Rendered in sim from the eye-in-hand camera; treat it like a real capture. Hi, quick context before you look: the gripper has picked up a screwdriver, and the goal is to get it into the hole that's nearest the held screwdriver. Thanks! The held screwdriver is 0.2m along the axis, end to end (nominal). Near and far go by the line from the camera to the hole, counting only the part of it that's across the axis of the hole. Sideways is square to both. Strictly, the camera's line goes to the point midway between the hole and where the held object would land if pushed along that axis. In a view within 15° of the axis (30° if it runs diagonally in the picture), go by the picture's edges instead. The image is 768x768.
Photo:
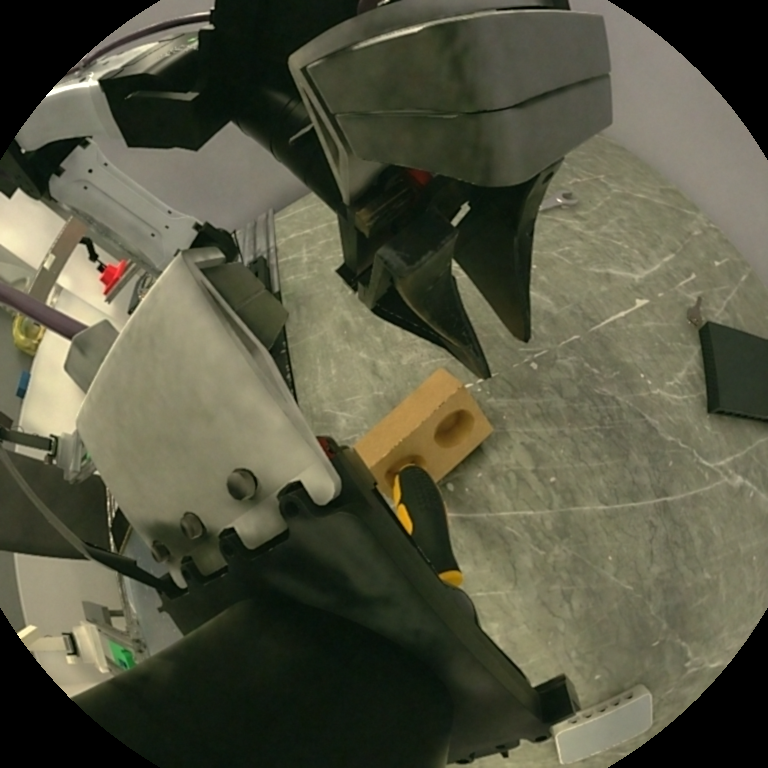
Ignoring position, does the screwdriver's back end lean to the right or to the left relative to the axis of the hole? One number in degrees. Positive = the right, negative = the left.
-10
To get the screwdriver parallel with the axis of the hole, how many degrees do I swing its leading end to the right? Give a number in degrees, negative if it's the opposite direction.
-10
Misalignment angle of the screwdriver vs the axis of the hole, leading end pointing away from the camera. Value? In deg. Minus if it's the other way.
6
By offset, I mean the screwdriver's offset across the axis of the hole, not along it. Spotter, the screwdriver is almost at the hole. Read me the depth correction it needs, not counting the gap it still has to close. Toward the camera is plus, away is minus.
-2 mm
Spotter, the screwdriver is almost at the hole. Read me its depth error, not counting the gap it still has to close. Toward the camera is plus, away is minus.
+2 mm
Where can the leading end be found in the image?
(409,472)
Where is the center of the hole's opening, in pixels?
(406,472)
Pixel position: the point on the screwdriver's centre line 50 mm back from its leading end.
(425,519)
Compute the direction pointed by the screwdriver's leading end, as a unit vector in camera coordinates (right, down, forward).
[-0.14, -0.39, 0.91]
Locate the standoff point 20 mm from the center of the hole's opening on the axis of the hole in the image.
(416,488)
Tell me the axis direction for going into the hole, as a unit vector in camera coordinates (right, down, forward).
[-0.34, -0.38, 0.86]
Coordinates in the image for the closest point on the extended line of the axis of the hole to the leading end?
(407,475)
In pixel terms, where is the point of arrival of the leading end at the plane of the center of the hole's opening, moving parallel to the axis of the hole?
(407,469)
